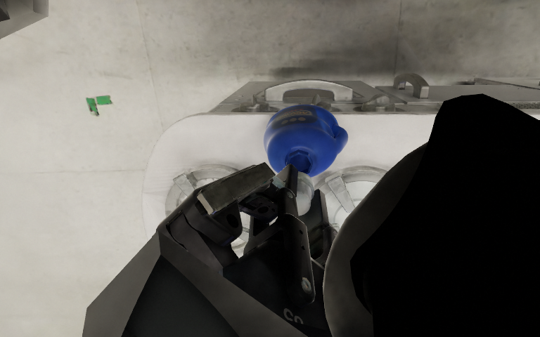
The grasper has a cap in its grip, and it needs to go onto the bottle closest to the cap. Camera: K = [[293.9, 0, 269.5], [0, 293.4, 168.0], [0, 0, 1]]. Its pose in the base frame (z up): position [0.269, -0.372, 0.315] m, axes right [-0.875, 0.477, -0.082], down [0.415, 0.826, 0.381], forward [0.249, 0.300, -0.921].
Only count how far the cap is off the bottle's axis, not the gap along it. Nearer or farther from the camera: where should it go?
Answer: nearer
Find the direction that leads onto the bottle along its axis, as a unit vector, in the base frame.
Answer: [0.00, 0.00, -1.00]
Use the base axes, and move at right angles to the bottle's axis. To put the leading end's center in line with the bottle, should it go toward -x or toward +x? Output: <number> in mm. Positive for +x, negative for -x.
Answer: -7.0
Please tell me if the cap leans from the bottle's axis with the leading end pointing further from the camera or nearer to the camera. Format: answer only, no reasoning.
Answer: Nearer
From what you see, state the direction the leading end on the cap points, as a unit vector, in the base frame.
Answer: [-0.08, -0.11, -0.99]
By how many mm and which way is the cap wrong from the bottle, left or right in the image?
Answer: 2.1 mm left
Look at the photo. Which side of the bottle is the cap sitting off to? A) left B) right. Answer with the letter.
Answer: A
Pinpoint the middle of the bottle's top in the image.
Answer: (299, 165)
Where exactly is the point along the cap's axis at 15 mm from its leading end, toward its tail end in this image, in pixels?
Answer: (296, 197)
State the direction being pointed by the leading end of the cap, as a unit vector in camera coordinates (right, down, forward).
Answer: [0.10, -0.50, 0.86]
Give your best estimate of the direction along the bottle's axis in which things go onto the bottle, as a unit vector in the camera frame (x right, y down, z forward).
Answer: [0.08, -0.38, 0.92]
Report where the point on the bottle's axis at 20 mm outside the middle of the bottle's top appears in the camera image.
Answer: (299, 175)
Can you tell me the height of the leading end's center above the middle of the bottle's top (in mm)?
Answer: 10.7 mm
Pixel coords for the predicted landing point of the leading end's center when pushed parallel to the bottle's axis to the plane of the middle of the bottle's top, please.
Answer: (296, 179)
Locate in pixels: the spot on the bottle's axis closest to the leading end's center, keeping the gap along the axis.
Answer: (299, 170)
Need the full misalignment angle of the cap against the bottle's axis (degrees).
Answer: 8 degrees
